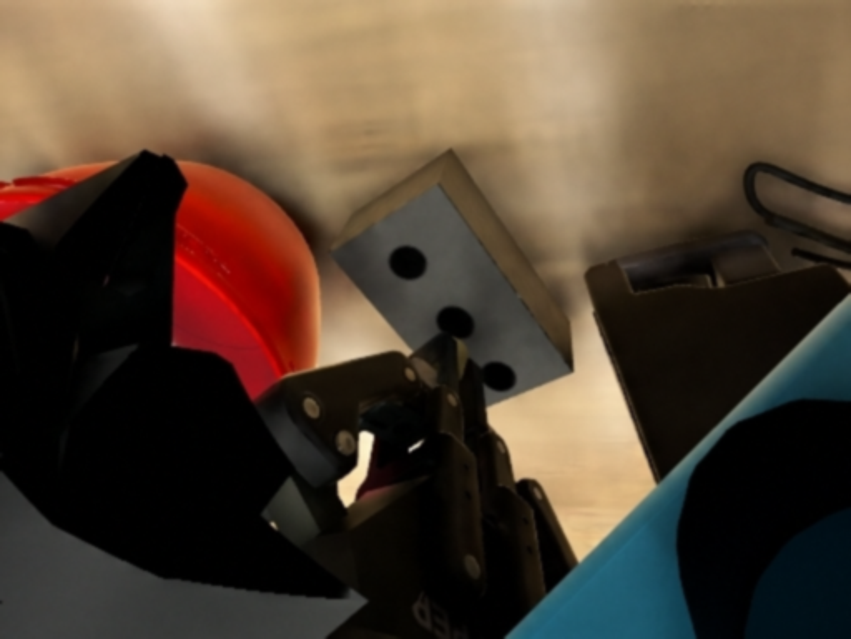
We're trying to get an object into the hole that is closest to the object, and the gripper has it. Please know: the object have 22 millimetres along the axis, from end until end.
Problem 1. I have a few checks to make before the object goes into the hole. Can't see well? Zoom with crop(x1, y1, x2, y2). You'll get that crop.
crop(370, 270, 540, 440)
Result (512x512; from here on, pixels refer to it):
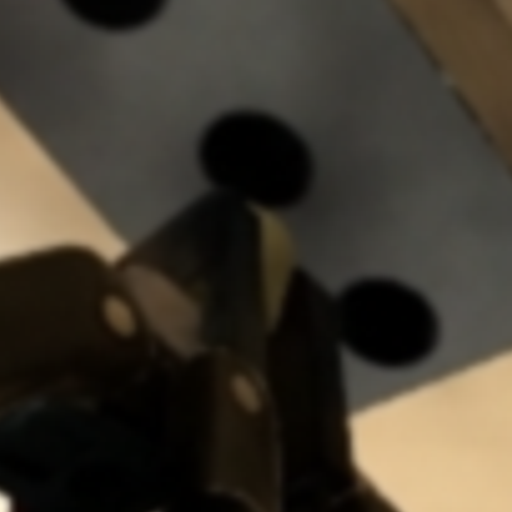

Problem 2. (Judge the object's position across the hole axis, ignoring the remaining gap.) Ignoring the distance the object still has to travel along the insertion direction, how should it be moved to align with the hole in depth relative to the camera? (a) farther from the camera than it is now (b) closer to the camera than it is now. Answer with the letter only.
b

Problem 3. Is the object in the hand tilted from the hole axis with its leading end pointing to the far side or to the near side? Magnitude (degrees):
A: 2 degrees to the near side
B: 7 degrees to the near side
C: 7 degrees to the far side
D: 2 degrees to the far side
B

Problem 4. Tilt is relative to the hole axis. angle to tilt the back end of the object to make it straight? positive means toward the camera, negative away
+7°
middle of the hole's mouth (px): (256, 161)
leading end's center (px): (247, 236)
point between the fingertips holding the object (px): (219, 278)
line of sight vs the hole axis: 36 degrees
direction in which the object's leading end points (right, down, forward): [0.27, -0.65, 0.71]
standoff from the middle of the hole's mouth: 6.2 mm
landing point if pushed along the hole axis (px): (253, 206)
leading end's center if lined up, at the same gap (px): (250, 190)
